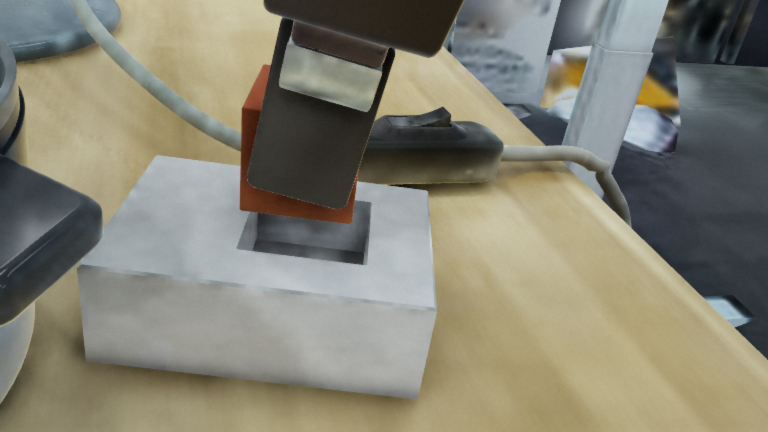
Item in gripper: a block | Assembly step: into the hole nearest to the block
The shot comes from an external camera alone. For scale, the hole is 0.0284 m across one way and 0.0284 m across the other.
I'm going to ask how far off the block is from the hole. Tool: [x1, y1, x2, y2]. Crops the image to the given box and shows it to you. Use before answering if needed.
[200, 110, 450, 360]
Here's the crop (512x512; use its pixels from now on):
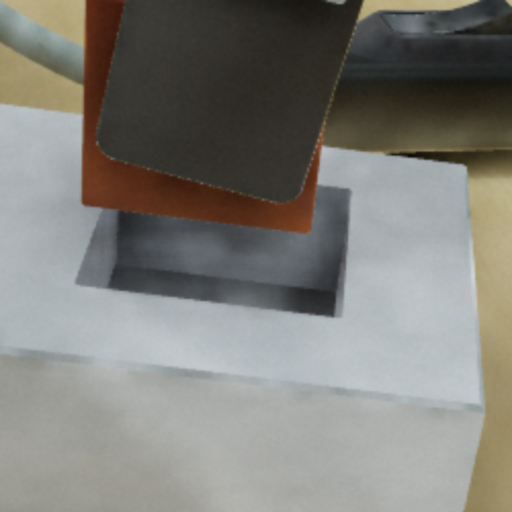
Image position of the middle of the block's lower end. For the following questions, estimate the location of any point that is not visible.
(210, 163)
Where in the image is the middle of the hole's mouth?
(223, 233)
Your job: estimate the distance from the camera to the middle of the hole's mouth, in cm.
16.4 cm
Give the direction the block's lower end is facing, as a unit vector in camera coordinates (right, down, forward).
[-0.13, 0.83, 0.54]
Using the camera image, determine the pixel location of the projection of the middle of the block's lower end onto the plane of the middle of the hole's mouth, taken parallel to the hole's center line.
(207, 195)
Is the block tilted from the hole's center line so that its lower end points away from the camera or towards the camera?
Away
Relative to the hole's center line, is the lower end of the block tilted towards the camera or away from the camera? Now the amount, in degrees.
3 deg away
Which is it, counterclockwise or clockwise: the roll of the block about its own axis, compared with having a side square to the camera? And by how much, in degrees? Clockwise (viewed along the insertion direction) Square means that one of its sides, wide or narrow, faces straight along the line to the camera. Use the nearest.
5 deg clockwise
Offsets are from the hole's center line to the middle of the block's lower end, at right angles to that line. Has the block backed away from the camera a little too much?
Yes
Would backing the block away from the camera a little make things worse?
Yes
